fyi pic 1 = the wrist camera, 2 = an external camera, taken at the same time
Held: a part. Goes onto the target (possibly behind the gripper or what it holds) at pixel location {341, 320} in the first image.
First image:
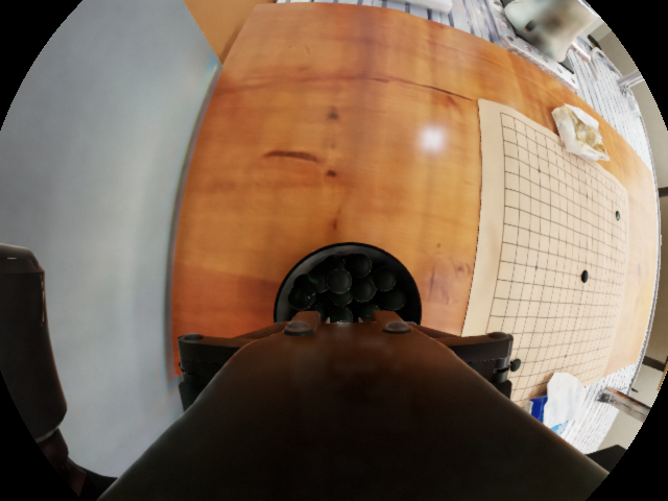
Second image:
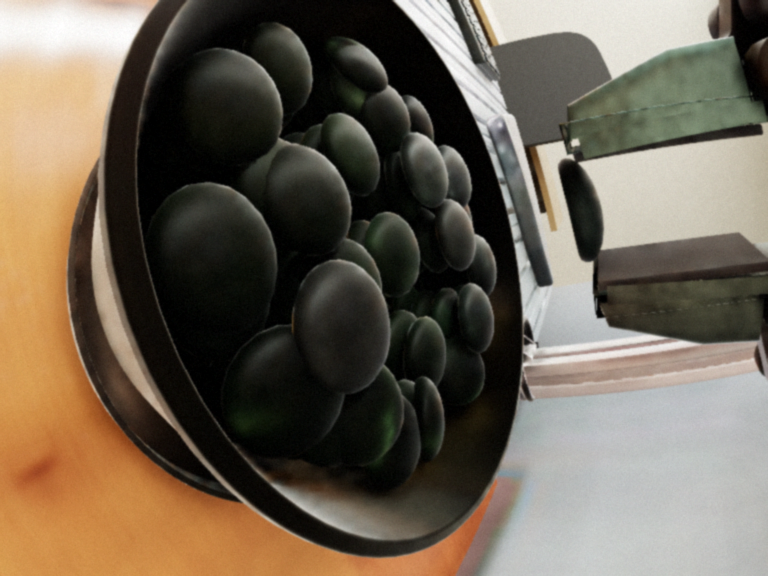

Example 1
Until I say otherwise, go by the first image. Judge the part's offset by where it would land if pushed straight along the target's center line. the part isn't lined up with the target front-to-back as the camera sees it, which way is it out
forward, toward the camera
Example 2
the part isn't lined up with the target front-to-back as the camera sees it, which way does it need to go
back, away from the camera
